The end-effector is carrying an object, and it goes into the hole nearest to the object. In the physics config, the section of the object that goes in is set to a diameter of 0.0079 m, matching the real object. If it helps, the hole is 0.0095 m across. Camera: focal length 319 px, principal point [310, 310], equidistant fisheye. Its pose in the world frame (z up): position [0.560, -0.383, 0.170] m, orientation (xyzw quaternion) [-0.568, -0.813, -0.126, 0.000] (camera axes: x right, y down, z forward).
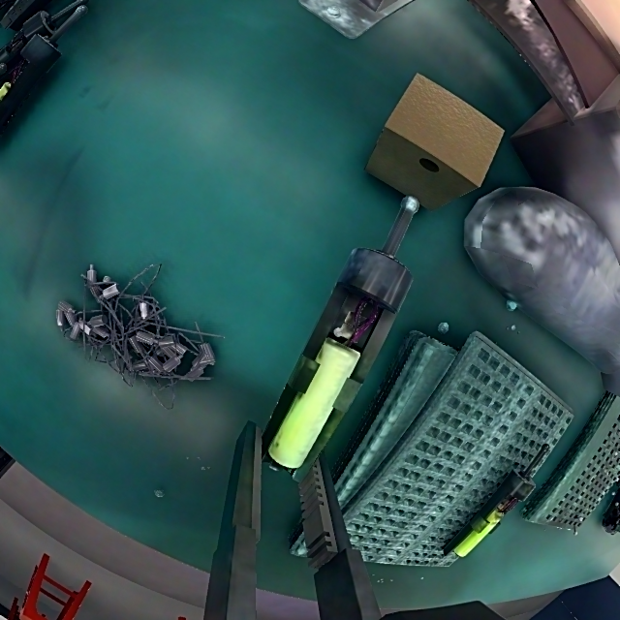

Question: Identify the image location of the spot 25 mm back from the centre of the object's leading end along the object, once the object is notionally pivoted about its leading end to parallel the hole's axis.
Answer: [385, 247]
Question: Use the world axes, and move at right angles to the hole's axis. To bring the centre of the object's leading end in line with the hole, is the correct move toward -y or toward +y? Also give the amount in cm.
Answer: -y, 0.20 cm
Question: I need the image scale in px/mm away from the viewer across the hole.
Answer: 1.0
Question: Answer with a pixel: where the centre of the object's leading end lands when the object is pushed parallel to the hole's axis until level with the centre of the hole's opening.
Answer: [428, 170]
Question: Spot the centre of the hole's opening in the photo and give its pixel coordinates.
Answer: [429, 165]
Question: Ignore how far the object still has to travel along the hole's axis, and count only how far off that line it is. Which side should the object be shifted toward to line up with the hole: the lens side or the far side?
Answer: the lens side
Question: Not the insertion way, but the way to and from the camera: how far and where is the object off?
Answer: 4.7 mm too far from the camera
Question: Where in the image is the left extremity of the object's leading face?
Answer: [406, 194]
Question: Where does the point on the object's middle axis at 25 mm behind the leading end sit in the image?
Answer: [390, 247]
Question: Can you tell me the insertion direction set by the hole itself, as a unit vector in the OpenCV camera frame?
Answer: [0.49, -0.86, -0.11]
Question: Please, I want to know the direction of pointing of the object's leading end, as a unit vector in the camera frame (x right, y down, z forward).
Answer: [0.45, -0.89, 0.04]
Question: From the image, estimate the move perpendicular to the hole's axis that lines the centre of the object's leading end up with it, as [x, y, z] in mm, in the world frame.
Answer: [-0.3, -2.0, 4.3]
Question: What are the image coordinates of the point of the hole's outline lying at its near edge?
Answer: [431, 160]
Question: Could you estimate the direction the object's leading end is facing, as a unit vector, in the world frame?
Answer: [-0.98, 0.14, -0.16]
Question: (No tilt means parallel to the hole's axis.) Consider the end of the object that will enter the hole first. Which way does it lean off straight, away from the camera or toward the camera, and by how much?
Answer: Away from the camera, 8°
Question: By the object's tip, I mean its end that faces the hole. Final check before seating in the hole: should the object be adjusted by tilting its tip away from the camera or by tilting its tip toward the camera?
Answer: It should be adjusted by tilting its tip 8° toward the camera.
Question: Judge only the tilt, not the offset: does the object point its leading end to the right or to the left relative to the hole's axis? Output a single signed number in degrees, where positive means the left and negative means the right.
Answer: 4
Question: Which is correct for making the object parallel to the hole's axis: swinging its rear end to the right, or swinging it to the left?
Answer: left
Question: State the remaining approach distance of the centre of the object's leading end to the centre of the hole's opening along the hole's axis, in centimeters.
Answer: 1.52 cm
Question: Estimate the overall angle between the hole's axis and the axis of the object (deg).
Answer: 9 degrees
